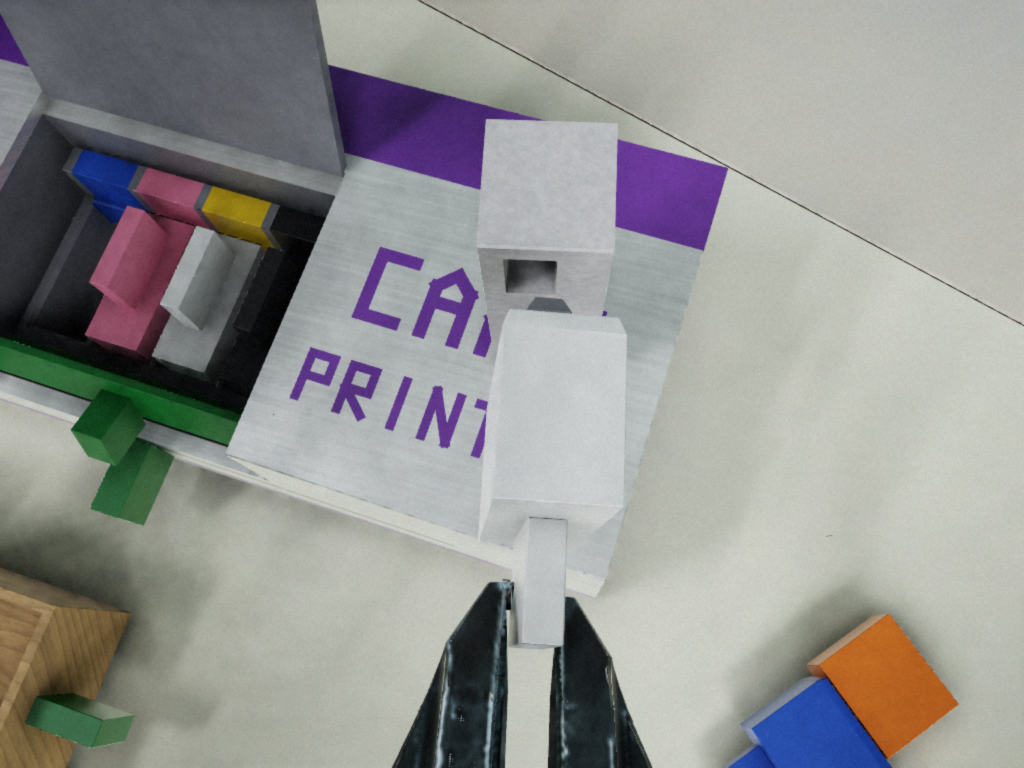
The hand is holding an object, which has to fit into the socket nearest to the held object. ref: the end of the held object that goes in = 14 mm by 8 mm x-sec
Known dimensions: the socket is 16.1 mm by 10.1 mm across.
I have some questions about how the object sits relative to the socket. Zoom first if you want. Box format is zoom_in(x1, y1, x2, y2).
zoom_in(370, 160, 830, 620)
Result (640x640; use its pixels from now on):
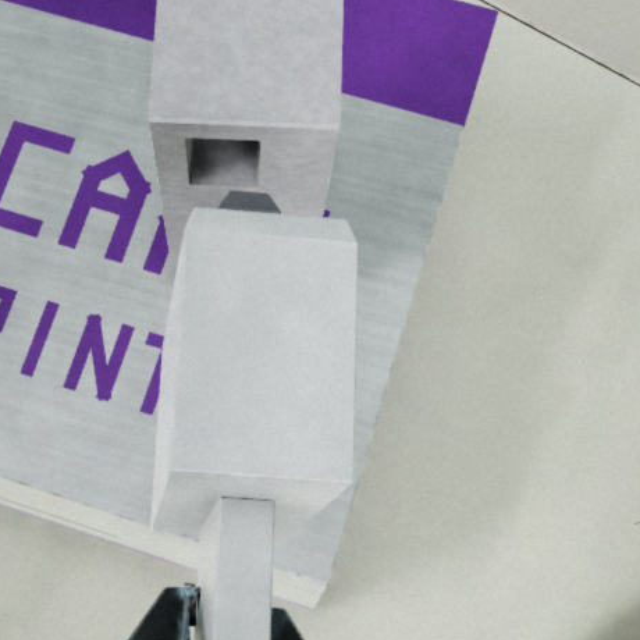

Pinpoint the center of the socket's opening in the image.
(223, 163)

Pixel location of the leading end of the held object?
(244, 207)

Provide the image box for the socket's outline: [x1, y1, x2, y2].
[184, 137, 260, 187]

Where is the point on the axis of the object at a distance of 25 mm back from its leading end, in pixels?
(235, 393)

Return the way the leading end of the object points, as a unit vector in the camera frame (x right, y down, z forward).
[0.06, -0.95, 0.31]

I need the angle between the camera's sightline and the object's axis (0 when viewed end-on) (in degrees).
67

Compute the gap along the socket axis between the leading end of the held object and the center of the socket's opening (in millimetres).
9.9

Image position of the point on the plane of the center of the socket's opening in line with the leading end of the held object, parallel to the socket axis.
(247, 137)

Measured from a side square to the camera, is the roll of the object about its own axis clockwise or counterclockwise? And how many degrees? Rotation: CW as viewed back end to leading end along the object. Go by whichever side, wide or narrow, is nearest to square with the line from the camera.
6° clockwise

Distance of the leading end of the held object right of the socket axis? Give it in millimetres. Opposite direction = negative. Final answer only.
3.1

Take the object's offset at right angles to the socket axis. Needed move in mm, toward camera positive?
-8.9 mm

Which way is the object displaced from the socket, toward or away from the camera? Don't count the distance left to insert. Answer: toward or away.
toward

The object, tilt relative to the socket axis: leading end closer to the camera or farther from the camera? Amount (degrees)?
1° farther

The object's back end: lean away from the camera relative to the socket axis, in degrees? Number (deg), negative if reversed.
-1

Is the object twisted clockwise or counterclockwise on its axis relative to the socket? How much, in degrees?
6° clockwise

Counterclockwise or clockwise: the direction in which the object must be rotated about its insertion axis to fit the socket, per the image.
counterclockwise
